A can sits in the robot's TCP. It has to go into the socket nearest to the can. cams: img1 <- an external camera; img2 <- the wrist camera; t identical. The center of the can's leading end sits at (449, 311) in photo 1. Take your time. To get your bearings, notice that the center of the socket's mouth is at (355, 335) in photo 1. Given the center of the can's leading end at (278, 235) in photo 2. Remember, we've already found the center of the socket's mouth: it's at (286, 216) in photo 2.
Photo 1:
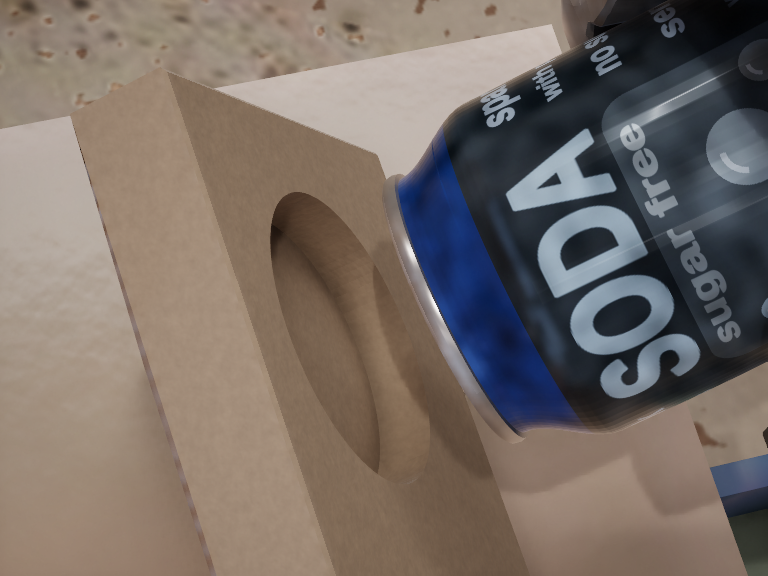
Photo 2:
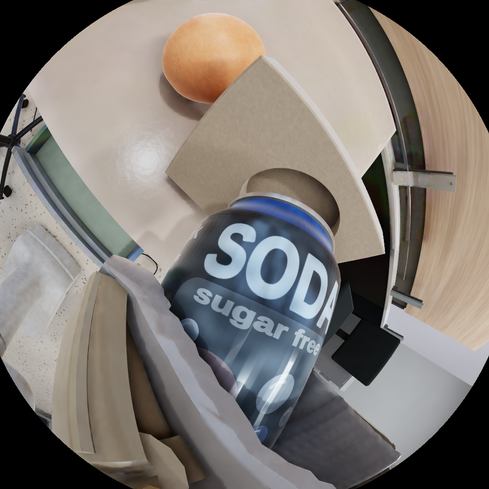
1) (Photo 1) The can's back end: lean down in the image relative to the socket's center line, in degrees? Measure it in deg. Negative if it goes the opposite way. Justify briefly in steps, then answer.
Leading end at (449, 311)
50 mm back along its center line: (698, 191)
If it were straight, that would be at (702, 204)
The difference has a component of 13.8 px up in the image
At about 5.66 px/mm, that's 13.8 / 5.66 = 2.4 mm
Its back end leans asin(2.4 / 50) = 3° that way, so its leading end points down in the image
Answer: -3

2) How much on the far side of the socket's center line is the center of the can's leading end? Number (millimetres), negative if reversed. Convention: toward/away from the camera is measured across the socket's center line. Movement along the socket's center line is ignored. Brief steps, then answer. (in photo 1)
Photo 1: leading end at (449, 311), socket at (355, 335)
Photo 2: leading end at (278, 235), socket at (286, 216)
Let g be the gap along the axis, d the offset away from photo 1's camera, and s the offset downward in photo 1
s ≈ 2.7 mm
In photo 1 it looks 17.9 mm out along the axis: 0.94 g + 0.35 d = 17.9
In photo 2 it looks -0.3 mm across the axis (right is positive): -0.46 d - 0.89 s = -0.3
Solving: g = 20.7 mm, d = -4.6 mm
Answer: -4.6

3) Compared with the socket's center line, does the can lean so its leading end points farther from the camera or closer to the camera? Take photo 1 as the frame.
Closer

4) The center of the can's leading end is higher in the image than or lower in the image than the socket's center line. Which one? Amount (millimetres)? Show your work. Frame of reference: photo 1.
Leading end at (449, 311), socket at (355, 335)
Gap along the axis ≈ 20.8 mm
Pushed straight in, it lands at (353, 351)
Its miss has a component of 14.2 px down in the image
Scale that way ≈ 5.21 px/mm
Offset = 14.2 / 5.21 = 2.7 mm
Answer: Lower, 2.7 mm
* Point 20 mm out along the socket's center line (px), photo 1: (446, 296)
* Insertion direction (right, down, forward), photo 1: [-0.87, 0.38, 0.32]
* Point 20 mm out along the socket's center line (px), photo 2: (276, 241)
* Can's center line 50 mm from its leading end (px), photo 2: (231, 336)
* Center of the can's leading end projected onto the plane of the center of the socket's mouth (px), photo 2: (288, 209)
